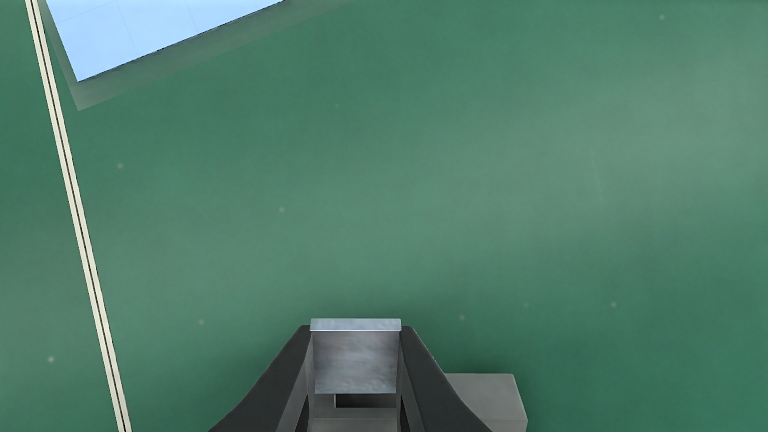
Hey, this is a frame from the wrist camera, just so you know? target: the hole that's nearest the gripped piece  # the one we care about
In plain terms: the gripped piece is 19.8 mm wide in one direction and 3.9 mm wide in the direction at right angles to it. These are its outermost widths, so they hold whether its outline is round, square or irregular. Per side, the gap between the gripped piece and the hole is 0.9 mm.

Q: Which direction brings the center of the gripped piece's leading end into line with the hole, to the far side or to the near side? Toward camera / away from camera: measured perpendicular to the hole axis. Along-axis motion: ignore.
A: Far side
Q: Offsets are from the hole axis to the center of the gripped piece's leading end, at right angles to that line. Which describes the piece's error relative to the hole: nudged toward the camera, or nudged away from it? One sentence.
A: It's nudged toward the camera.
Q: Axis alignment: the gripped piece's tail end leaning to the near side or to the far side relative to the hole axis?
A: Near side
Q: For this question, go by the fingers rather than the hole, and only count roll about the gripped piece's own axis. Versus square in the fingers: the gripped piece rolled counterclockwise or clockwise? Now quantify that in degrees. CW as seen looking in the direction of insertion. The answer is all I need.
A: 0°
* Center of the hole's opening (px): (377, 398)
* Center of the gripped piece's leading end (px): (355, 386)
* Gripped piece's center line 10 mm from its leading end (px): (355, 356)
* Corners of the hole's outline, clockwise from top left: (335, 389), (419, 389), (421, 407), (333, 407)
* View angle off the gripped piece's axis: 40°
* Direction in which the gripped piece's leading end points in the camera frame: [-0.03, 0.86, 0.50]
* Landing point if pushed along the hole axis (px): (356, 407)
